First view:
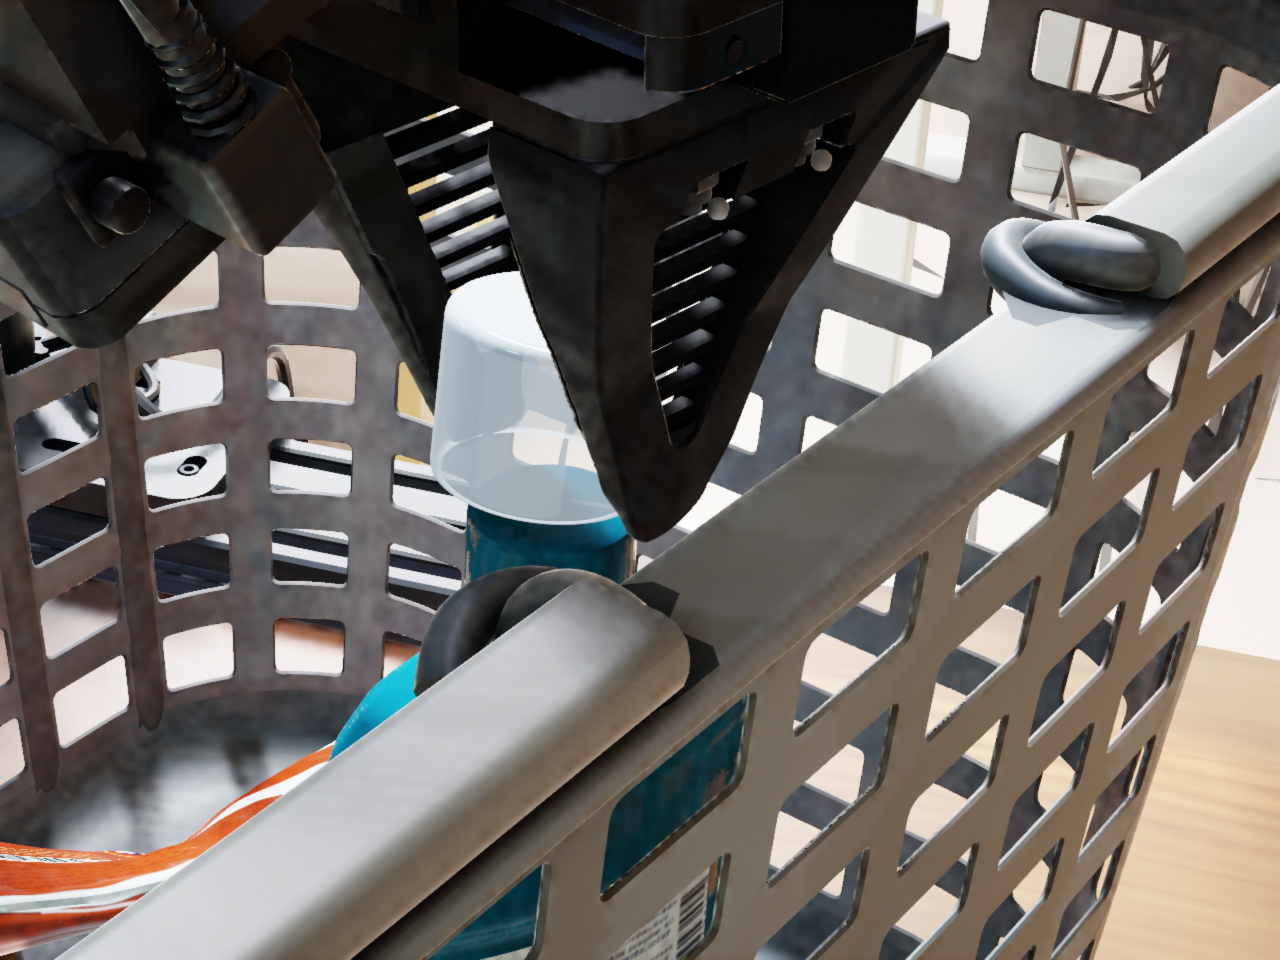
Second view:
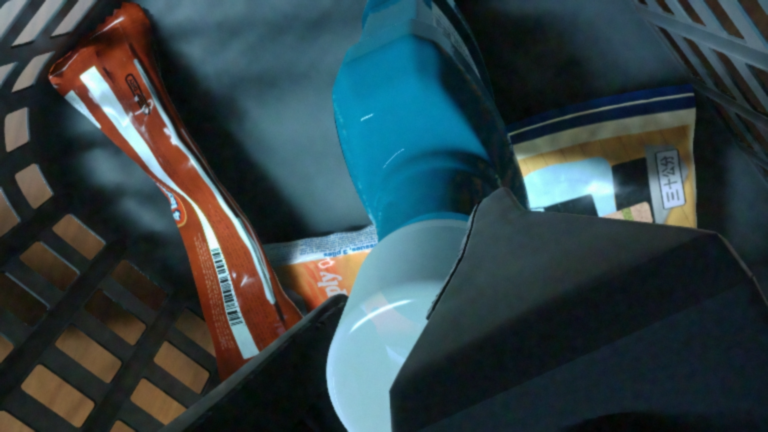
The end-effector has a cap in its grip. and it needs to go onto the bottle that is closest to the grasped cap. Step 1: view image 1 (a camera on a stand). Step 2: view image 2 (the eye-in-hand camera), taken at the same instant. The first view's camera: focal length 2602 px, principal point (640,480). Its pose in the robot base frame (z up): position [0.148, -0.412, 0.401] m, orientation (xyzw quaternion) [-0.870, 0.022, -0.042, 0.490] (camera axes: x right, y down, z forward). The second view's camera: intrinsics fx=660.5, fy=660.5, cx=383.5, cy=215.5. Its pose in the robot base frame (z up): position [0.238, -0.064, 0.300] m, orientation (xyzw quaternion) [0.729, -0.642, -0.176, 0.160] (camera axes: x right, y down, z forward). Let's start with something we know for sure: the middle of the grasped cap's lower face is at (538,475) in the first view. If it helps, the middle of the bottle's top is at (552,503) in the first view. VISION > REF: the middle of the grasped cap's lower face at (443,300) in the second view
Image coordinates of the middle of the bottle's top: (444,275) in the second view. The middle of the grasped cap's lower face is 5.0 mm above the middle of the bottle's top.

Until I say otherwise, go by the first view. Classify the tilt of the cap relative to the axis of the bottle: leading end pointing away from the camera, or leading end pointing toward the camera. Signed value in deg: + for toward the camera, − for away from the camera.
5

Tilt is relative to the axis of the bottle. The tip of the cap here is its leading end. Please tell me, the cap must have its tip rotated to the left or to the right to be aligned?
To the right.

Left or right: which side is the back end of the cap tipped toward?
Right

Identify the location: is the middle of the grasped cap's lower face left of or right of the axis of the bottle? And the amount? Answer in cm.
Left, 0.23 cm

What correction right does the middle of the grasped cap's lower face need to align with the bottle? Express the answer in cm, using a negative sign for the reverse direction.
0.23
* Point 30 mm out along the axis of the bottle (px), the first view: (559,327)
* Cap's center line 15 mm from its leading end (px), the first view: (550,385)
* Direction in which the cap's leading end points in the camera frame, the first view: [-0.13, 0.89, 0.43]
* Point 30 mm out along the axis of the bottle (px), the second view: (450,384)
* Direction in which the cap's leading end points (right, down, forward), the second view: [0.12, -0.37, 0.92]
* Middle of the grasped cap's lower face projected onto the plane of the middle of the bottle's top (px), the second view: (443,285)
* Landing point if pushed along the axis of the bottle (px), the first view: (537,503)

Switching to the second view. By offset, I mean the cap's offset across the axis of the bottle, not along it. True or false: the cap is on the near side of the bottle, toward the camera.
False

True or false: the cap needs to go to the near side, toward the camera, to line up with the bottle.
True
